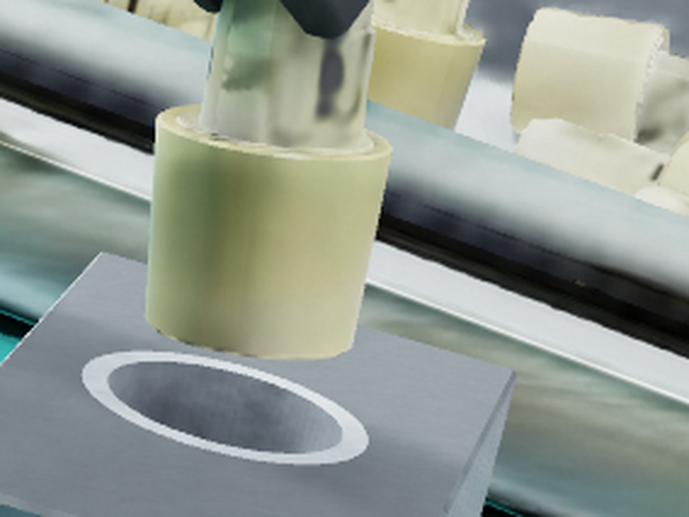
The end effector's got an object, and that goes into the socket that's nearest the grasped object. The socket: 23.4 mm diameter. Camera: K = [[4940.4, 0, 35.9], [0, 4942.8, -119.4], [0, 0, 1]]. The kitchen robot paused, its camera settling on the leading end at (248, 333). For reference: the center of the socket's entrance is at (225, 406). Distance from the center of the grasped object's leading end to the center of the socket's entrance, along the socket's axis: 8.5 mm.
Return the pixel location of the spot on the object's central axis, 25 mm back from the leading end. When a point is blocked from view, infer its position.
(282, 73)
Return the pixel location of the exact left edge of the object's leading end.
(141, 318)
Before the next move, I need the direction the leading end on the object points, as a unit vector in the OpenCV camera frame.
[-0.12, 0.98, 0.14]
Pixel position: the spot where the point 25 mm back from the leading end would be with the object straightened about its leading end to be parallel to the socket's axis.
(310, 81)
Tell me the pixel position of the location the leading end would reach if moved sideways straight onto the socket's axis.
(245, 322)
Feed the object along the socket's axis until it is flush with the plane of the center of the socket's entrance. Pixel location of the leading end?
(227, 417)
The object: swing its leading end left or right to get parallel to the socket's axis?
left
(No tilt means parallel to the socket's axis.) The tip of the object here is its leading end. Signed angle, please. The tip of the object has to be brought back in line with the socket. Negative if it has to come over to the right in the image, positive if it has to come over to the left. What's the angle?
6°
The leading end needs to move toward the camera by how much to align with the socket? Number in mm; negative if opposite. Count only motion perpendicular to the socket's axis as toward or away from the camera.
-3.2
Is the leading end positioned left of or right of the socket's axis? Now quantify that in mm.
right, 0.5 mm
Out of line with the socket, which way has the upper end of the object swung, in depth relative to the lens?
Away from the lens
